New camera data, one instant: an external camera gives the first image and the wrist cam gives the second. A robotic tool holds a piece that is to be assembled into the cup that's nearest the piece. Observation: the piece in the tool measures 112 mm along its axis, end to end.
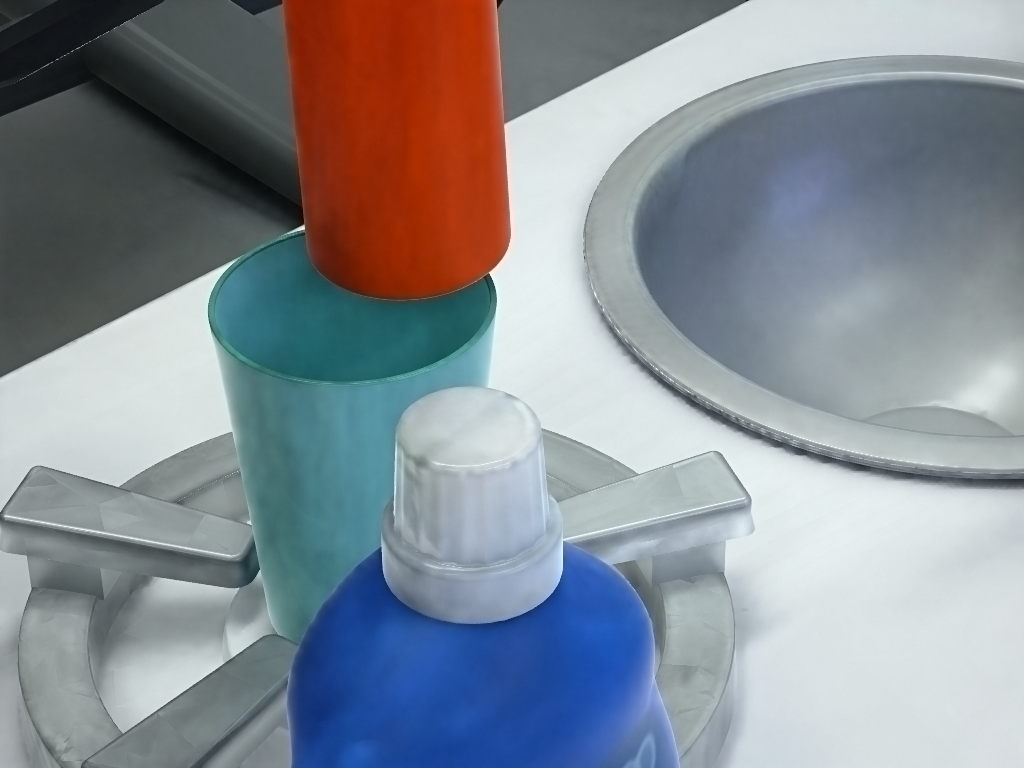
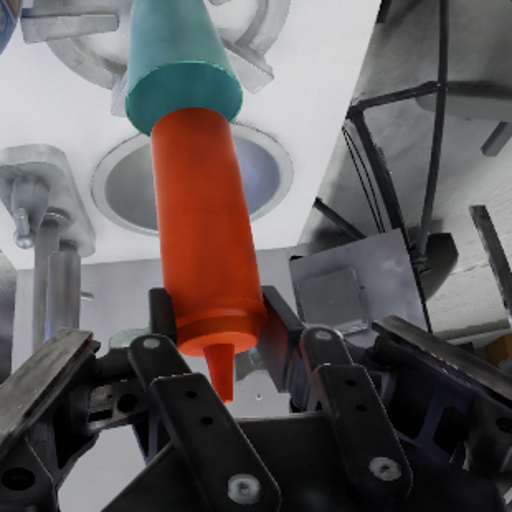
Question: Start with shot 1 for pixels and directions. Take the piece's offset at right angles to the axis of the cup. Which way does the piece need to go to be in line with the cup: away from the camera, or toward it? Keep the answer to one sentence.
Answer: It needs to go toward the camera.

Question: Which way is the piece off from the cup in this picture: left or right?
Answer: right

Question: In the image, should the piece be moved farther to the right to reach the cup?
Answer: No

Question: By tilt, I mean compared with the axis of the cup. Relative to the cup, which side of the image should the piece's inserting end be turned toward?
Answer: Left
